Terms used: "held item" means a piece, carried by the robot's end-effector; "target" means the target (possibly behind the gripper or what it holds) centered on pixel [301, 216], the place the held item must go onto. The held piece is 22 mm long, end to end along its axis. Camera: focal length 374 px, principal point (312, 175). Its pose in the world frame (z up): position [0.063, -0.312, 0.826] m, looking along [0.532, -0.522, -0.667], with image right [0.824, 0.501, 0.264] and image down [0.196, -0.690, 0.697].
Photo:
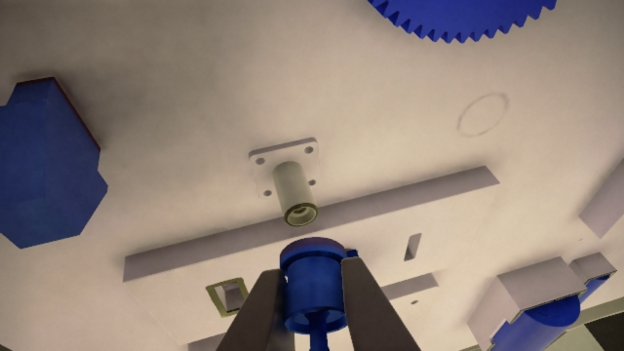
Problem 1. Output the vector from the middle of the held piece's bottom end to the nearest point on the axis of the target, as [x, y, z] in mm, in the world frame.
[-0.2, 0.5, 0.0]
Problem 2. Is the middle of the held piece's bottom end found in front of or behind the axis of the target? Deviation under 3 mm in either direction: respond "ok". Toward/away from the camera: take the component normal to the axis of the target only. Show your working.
Leading end at (312, 253), target at (301, 216)
Gap along the axis ≈ 10.1 mm
Pushed straight on, it lands at (301, 217)
Its miss has a component of 1.4 px away from the viewer
Scale that way ≈ 2.51 px/mm
Offset = 1.4 / 2.51 = 0.6 mm
Answer: ok
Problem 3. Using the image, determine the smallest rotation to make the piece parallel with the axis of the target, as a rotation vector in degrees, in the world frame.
[-8, 9, 0]
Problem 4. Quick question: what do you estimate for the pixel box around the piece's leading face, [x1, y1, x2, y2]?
[279, 235, 346, 269]
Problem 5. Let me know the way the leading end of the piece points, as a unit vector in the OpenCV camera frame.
[-0.06, -0.75, 0.66]
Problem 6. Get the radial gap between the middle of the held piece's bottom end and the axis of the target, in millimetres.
0.6 mm
